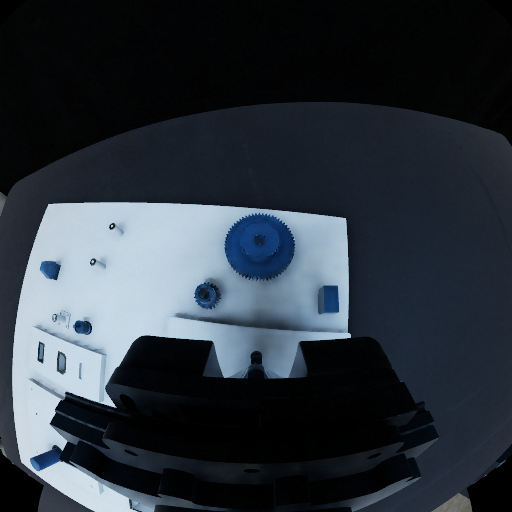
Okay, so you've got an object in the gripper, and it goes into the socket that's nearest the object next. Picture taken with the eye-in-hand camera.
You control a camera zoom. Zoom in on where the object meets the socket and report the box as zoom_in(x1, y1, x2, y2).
zoom_in(200, 320, 300, 420)
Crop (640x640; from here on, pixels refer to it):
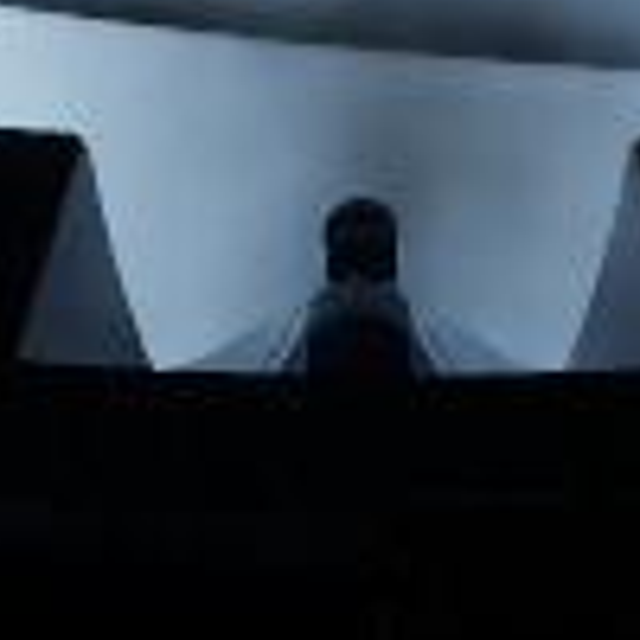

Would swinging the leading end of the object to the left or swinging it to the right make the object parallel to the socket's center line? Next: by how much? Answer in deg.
left, 1.2°

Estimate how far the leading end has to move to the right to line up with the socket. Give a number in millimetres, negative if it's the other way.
0

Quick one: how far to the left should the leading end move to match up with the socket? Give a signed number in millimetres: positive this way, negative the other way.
0

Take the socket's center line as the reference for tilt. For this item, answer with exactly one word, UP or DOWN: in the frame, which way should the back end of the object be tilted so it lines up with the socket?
UP

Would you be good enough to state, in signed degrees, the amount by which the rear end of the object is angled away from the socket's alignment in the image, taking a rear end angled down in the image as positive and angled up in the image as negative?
+23.3°
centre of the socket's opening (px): (361, 234)
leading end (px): (363, 238)
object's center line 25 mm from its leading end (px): (358, 350)
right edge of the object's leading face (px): (397, 238)
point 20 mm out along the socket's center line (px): (361, 251)
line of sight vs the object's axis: 28.8°

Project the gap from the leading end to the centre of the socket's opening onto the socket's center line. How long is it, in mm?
Can't tell exactly when looking along the axis: roughly 0 to 13 mm. A side view would settle it.
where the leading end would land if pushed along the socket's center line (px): (362, 236)
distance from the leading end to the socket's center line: 0 mm
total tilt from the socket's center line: 23.3°
